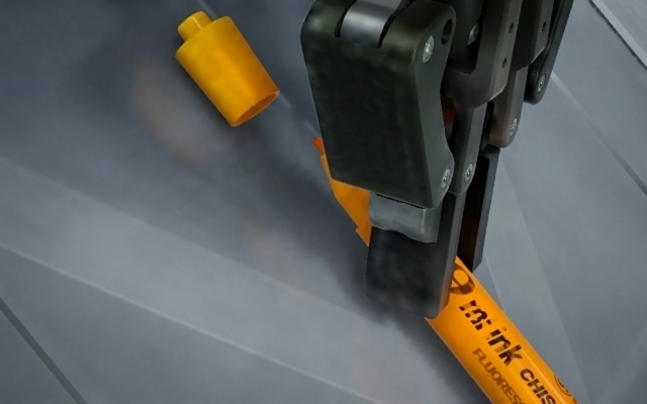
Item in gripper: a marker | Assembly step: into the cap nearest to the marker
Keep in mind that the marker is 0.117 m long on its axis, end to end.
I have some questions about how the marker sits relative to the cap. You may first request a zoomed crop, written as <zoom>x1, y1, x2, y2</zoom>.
<zoom>200, 0, 460, 260</zoom>
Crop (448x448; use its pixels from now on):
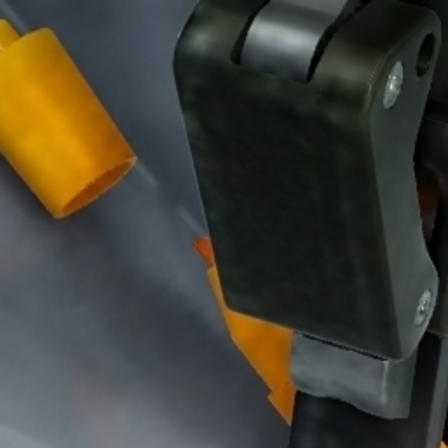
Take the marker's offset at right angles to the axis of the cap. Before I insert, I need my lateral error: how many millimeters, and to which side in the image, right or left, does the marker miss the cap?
8.7 mm, right
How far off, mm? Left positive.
-8.7 mm
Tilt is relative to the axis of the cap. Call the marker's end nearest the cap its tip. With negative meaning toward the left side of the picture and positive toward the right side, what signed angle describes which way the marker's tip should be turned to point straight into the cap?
+2°
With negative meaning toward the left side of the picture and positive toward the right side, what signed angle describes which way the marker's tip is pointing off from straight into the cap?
-2°
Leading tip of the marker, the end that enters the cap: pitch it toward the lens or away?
Away
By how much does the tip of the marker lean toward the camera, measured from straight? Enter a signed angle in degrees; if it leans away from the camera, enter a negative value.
7°
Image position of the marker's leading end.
(200, 235)
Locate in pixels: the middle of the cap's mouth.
(96, 188)
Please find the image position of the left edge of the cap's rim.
(61, 214)
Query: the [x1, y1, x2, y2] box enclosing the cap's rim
[61, 161, 131, 214]
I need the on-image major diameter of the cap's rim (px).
88 px
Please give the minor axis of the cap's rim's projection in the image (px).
14 px
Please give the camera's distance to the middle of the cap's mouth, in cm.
43.6 cm
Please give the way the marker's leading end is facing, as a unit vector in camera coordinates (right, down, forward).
[-0.63, -0.78, -0.04]
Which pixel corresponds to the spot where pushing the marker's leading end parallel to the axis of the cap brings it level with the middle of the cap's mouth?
(140, 153)
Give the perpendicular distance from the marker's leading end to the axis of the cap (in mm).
8.8 mm
